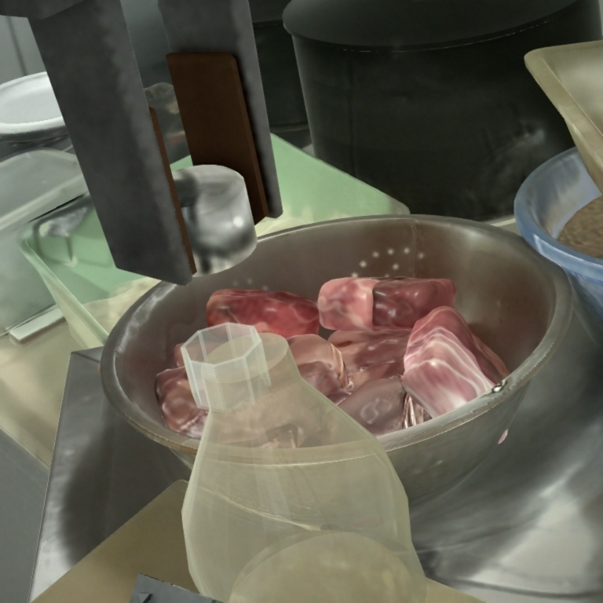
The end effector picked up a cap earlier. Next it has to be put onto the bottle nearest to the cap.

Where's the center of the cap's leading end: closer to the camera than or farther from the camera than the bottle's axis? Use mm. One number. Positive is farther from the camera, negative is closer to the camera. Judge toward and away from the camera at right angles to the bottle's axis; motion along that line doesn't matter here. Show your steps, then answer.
Bottom at (205, 249), bottle at (220, 343)
Gap along the axis ≈ 32.7 mm
Pushed straight on, it lands at (227, 347)
Its miss has a component of 5.0 px closer to the camera
Scale that way ≈ 1.75 px/mm
Offset = 5.0 / 1.75 = 2.9 mm
So: -2.9
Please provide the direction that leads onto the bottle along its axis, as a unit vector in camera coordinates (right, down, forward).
[0.16, 0.85, 0.50]
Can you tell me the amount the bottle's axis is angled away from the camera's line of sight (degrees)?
59
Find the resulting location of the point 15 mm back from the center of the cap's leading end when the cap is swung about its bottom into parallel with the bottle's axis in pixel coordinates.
(193, 202)
